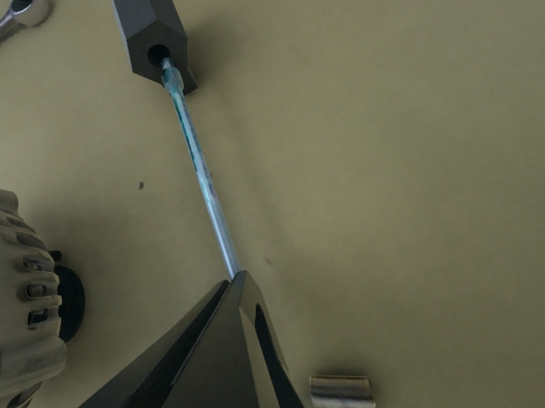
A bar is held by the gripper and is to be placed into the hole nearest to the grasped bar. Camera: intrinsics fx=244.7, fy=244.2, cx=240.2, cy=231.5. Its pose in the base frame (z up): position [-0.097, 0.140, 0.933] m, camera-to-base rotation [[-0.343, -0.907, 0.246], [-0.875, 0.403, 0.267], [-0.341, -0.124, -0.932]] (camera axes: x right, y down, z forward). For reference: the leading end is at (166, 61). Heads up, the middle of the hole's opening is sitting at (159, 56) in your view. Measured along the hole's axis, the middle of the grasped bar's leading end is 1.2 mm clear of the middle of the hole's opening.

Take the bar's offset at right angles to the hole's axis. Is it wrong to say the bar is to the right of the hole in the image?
No
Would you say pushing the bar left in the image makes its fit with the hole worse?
No
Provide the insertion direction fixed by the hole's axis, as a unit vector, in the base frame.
[1.00, 0.00, 0.00]
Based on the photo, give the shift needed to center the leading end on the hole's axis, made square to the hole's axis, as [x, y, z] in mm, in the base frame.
[0.0, 1.2, 3.8]
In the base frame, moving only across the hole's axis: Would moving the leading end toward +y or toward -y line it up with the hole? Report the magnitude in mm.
+y, 1.2 mm
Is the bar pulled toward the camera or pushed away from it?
pushed
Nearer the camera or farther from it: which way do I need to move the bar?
Nearer the camera.
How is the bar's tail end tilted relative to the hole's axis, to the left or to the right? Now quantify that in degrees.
left, 2°
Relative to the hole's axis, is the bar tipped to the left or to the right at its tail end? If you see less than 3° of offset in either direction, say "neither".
neither
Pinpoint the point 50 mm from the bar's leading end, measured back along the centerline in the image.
(190, 134)
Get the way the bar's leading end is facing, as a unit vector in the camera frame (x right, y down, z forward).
[-0.32, -0.92, 0.24]
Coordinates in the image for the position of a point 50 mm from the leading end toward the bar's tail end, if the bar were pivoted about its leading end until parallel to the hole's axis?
(192, 133)
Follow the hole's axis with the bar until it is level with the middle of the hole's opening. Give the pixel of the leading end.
(165, 60)
